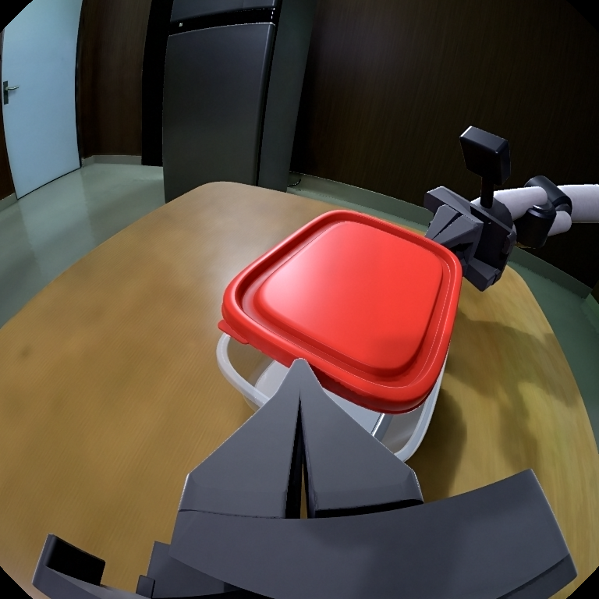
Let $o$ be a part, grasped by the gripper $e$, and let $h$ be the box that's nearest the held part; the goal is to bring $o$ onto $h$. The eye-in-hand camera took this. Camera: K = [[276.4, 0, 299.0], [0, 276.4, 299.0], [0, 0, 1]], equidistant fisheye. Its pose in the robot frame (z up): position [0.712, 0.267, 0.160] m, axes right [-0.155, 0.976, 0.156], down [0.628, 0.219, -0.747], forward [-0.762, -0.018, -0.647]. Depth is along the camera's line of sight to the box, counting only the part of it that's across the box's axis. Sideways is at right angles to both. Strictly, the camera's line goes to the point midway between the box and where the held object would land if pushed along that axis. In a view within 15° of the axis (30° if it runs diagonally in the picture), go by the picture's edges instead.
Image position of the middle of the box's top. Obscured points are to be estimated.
(359, 325)
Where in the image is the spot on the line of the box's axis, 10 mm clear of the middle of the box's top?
(364, 313)
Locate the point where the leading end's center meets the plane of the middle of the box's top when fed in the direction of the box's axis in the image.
(355, 303)
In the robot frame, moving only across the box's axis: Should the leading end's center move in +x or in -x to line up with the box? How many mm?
+x, 20.0 mm
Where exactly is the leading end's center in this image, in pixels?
(363, 282)
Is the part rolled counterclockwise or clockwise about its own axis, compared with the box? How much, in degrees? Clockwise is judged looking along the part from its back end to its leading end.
Clockwise, 0.2°
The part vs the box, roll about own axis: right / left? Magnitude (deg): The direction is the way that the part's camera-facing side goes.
Left, 0.2°
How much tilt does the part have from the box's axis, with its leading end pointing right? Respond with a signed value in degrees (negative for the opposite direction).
3.7
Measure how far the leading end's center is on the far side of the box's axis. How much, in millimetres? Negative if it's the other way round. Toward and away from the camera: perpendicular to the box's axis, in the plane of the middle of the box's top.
18.6
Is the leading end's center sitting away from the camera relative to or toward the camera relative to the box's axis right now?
Away
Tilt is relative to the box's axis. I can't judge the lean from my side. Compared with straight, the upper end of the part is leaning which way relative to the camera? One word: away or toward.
toward
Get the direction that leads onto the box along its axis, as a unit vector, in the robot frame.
[0.00, 0.00, -1.00]
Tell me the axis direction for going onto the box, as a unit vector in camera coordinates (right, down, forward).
[-0.16, 0.75, 0.65]
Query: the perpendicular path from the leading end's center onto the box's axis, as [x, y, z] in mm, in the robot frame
[20.0, 2.7, 0.0]
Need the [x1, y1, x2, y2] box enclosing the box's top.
[192, 243, 456, 488]
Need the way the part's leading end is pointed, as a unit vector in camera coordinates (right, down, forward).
[-0.07, 0.72, 0.69]
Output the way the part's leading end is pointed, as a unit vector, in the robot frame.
[-0.06, 0.08, -1.00]
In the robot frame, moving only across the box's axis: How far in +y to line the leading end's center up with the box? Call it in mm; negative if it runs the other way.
2.7
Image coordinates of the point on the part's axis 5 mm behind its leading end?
(365, 276)
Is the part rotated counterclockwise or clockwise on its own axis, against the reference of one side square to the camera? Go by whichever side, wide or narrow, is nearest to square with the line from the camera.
Clockwise
